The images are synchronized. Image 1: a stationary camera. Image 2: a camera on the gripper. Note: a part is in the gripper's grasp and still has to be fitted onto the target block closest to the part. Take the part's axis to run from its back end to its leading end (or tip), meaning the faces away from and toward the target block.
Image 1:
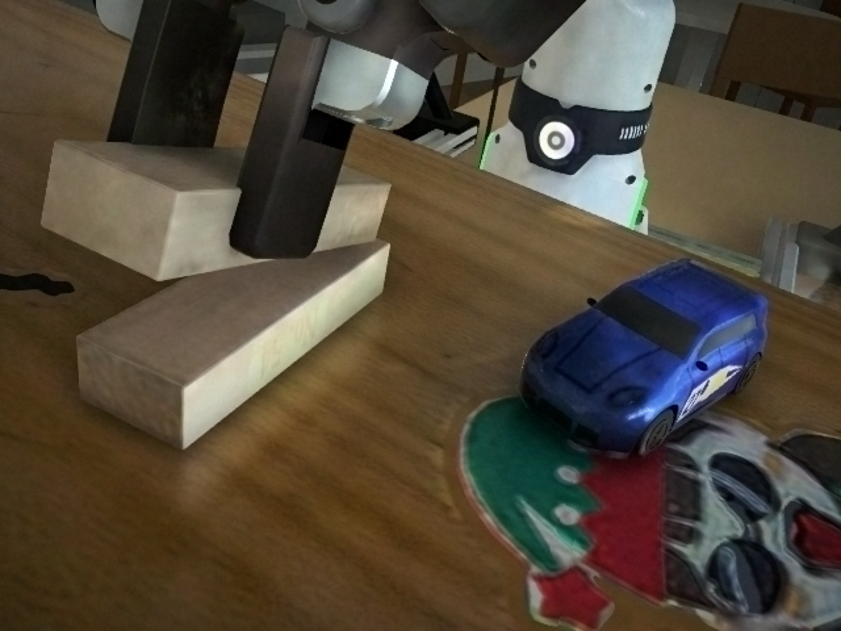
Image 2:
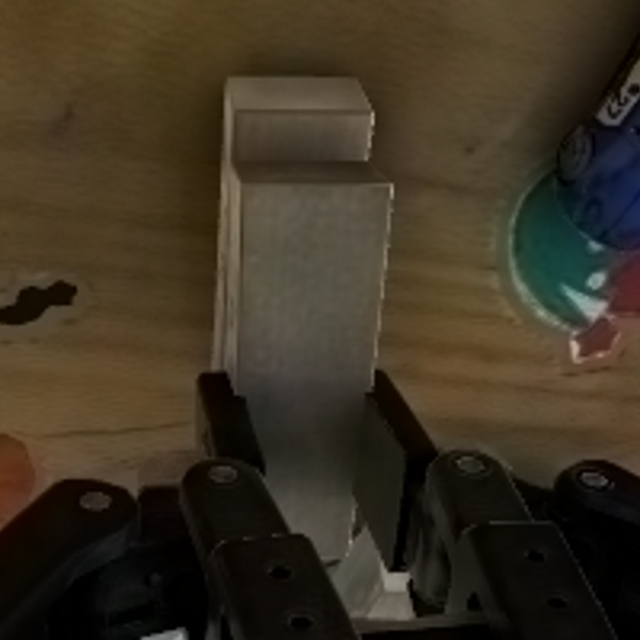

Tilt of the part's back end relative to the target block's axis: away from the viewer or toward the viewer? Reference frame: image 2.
Toward
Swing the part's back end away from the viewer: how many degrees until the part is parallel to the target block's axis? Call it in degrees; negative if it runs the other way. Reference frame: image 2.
+14
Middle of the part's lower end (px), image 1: [239, 235]
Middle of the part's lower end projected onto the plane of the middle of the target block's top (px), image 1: [236, 291]
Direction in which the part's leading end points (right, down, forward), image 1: [-0.29, 0.91, 0.29]
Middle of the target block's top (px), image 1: [257, 281]
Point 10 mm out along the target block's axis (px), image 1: [260, 239]
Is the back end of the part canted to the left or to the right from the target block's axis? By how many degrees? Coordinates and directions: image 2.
Right, 5 degrees
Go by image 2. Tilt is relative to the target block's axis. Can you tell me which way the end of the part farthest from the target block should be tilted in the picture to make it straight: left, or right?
Left
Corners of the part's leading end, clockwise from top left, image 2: [229, 159], [369, 159], [334, 514], [218, 520]
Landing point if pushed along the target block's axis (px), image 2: [280, 311]
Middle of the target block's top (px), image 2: [287, 286]
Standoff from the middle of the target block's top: 12.9 mm
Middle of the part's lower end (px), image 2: [289, 356]
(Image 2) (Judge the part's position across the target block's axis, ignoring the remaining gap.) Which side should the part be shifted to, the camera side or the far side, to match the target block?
The camera side, 5.9 mm.
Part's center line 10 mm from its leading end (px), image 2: [299, 382]
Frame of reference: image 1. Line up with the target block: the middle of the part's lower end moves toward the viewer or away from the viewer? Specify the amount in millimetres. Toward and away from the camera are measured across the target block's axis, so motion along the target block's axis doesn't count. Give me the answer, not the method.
Away, 4.7 mm
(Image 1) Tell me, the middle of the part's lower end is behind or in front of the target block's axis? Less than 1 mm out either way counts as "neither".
In front
